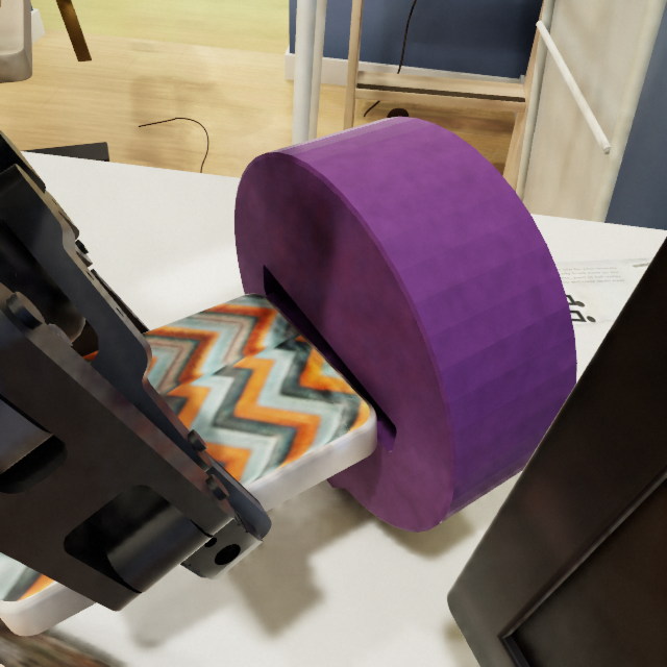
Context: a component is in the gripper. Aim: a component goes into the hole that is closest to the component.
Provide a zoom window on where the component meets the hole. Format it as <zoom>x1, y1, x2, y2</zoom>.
<zoom>80, 210, 470, 600</zoom>
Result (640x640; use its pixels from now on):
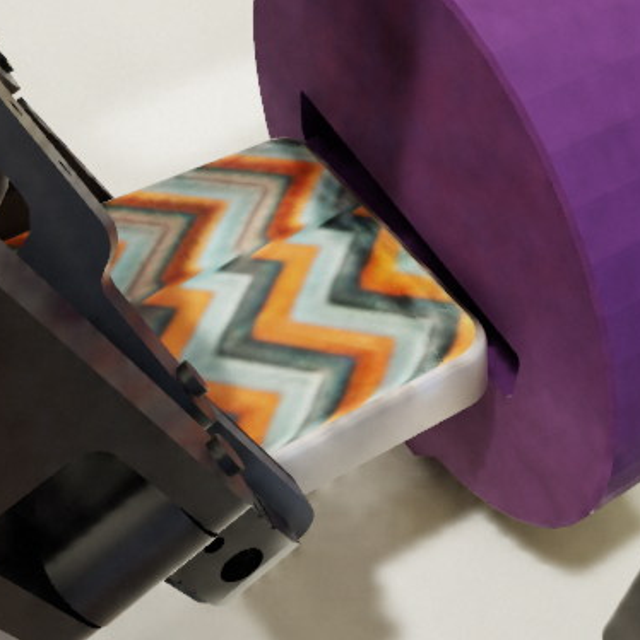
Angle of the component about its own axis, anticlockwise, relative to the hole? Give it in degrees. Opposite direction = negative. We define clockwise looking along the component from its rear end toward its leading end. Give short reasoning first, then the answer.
Across its leading end, its midline runs from (385, 218) to (390, 270)
Matched to the hole, that would run from (388, 222) to (386, 265)
So it's rolled about 11° anticlockwise
Answer: 11
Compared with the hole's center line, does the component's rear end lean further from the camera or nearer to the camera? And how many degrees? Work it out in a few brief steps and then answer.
If it were straight, the component would be seen about 70° from end-on
It's seen about 70° from end-on
Its rear end leans 70 - 70 = 0°
Answer: 0°
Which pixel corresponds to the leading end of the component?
(387, 244)
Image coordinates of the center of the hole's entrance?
(396, 232)
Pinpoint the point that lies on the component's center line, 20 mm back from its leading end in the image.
(299, 284)
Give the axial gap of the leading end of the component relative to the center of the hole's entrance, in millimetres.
2.5
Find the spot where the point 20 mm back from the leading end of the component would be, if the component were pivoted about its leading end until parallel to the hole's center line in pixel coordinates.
(300, 284)
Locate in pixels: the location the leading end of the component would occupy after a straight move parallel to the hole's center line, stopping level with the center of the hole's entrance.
(398, 240)
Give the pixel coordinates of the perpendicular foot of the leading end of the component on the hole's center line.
(385, 237)
